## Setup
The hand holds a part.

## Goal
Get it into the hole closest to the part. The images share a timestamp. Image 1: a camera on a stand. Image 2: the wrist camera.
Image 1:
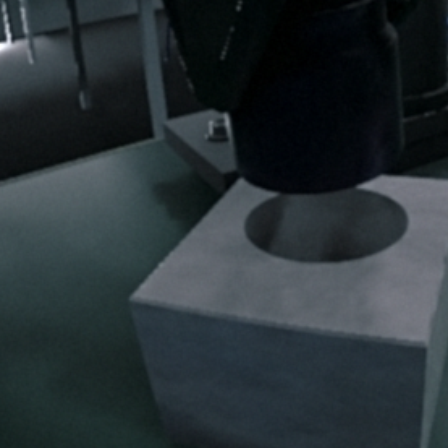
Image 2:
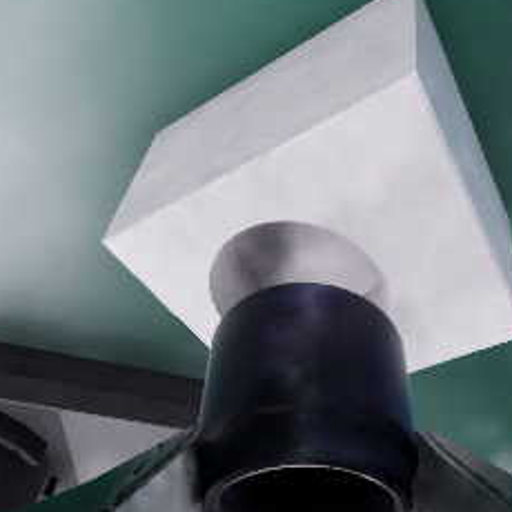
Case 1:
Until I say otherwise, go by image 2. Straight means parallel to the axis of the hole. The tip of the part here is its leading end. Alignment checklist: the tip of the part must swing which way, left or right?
right
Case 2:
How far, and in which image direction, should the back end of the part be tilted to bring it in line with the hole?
6° to the left
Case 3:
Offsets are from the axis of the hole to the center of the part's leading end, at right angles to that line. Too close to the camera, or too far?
Too close.
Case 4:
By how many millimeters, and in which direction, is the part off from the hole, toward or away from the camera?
3.9 mm toward the camera
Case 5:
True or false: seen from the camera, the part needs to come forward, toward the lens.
False
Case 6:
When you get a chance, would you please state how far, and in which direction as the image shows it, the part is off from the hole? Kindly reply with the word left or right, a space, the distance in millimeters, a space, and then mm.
right 3.5 mm
